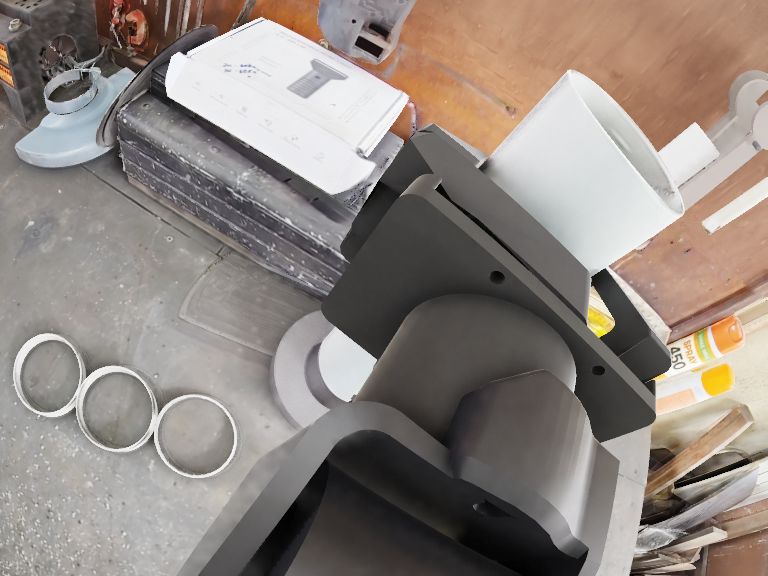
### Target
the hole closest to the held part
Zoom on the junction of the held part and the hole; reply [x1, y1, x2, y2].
[260, 270, 410, 420]
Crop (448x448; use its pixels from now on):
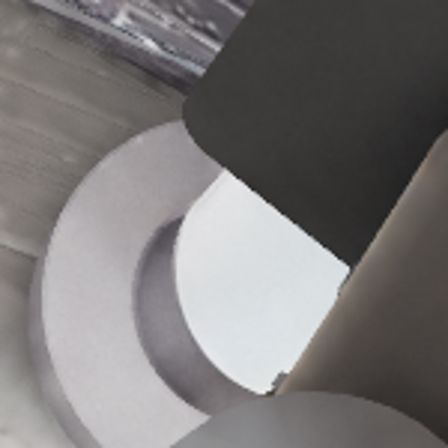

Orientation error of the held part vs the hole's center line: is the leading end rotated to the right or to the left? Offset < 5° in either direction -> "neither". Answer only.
neither

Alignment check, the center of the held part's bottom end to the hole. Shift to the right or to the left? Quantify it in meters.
0.009 m left

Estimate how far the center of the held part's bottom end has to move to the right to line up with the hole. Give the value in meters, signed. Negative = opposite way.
-0.009

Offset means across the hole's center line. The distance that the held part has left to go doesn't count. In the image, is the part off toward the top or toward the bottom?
Top

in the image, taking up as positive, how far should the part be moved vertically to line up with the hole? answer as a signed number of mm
-7 mm
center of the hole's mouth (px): (247, 306)
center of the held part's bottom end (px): (283, 283)
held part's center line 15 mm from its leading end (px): (301, 269)
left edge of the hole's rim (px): (130, 290)
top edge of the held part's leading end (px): (284, 174)
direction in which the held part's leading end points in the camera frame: [-0.43, 0.45, 0.79]
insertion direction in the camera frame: [-0.41, 0.42, 0.81]
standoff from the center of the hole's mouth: 0.006 m
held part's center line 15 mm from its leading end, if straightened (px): (300, 270)
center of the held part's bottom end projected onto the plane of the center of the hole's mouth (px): (276, 288)
